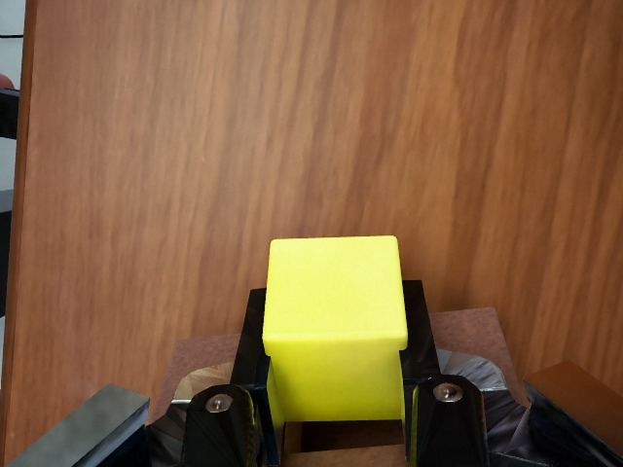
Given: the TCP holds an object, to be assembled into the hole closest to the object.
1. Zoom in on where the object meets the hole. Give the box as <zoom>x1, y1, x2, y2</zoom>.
<zoom>220, 127, 560, 467</zoom>
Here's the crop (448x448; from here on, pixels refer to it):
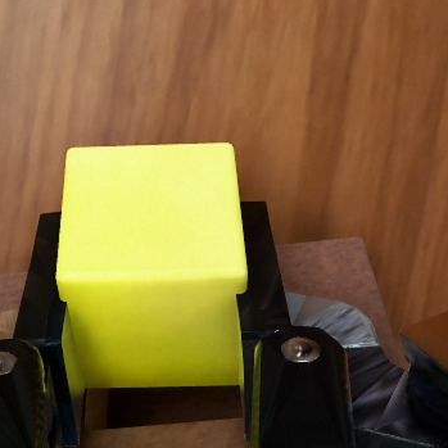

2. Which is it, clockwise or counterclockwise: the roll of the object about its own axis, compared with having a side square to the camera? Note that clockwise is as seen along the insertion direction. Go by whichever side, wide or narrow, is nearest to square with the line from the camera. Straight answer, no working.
Clockwise
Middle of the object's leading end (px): (159, 318)

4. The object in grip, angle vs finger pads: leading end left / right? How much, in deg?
2° left
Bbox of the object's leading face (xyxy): [74, 253, 246, 391]

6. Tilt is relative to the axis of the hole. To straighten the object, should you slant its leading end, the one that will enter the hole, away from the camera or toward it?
toward

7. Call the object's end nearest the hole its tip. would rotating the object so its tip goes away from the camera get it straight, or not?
no

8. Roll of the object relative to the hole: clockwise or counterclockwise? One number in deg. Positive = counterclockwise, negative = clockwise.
0

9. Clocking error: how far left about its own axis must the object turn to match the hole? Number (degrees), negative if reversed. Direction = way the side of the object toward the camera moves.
0
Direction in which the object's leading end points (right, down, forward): [0.06, 0.76, 0.65]

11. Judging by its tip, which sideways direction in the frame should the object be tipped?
Right

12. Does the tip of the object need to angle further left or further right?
Further right

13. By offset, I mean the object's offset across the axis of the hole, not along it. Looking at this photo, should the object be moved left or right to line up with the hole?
It should be moved right.

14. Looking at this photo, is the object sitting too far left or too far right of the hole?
It's sitting too far left.
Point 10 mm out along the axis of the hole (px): (166, 310)
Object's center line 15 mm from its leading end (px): (156, 262)
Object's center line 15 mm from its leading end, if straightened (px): (146, 252)
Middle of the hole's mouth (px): (174, 351)

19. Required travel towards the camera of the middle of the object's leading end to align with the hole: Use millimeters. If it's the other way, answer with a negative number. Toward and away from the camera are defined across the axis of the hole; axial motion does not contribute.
4
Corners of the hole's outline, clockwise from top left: (95, 299), (255, 283), (273, 415), (81, 431)

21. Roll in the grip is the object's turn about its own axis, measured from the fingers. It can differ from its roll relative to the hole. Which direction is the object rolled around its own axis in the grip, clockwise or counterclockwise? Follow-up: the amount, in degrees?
0°
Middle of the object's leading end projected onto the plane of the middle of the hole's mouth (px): (163, 338)
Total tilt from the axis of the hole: 12°
